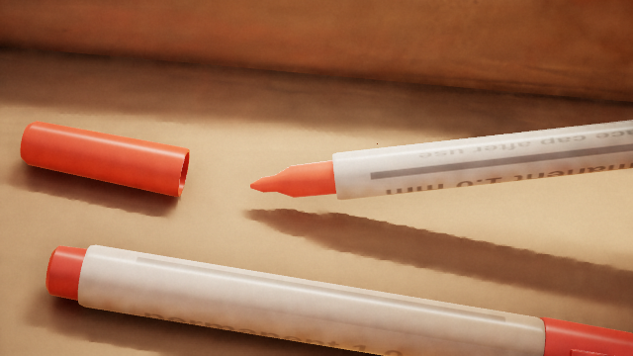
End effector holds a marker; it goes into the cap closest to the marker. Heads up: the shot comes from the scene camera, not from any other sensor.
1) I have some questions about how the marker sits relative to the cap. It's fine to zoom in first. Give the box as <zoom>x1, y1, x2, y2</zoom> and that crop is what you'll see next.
<zoom>140, 80, 370, 310</zoom>
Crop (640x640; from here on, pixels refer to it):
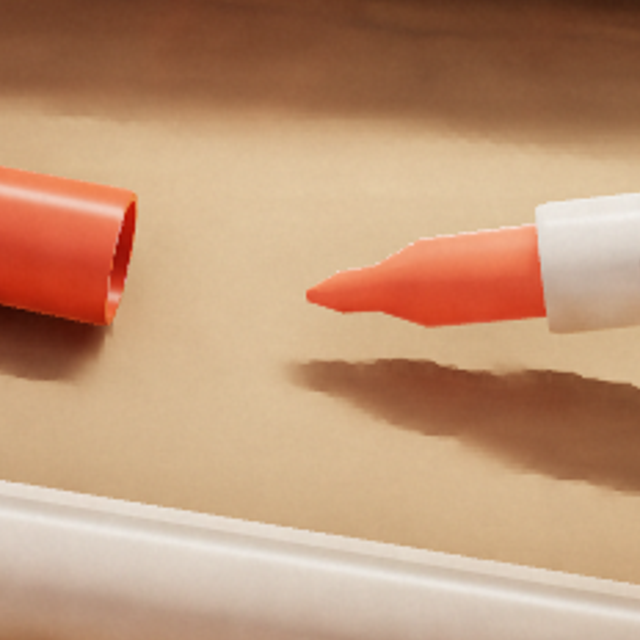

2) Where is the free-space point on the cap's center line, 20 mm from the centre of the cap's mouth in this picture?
(353, 304)

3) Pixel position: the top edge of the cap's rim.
(133, 200)

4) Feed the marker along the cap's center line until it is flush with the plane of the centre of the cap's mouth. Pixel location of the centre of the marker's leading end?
(122, 259)

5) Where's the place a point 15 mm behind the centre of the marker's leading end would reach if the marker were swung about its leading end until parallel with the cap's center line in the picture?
(480, 330)

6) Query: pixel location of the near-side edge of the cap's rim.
(113, 257)

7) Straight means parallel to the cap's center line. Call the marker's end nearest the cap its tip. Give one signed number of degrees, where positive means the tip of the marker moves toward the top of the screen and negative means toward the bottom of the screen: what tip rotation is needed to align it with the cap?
17

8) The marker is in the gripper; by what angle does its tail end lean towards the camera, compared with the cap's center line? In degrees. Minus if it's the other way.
+2

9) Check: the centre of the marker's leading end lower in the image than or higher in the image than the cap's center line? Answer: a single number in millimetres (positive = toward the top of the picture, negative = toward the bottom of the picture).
0

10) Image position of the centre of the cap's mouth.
(121, 258)

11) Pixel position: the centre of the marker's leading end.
(306, 296)

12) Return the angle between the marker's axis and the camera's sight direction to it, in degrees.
84

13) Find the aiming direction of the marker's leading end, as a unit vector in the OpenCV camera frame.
[-0.99, 0.11, 0.05]

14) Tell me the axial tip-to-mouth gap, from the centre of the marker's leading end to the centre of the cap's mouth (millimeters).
16

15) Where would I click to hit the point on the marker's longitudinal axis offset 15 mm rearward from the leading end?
(482, 277)

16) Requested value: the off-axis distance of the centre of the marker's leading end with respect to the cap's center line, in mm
0

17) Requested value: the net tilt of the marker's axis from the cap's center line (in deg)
18
